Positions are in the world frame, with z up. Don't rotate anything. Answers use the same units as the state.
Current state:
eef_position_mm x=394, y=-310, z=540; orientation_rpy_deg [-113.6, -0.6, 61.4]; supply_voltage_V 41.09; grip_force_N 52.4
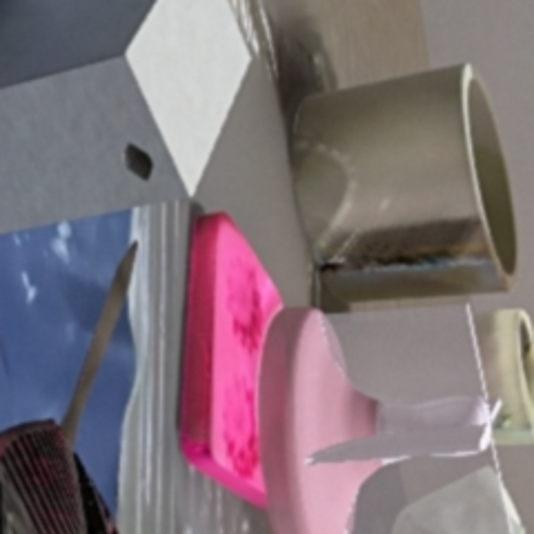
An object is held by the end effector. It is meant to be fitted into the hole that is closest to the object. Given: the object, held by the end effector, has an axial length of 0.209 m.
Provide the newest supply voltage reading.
41.09 V
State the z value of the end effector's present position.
540 mm
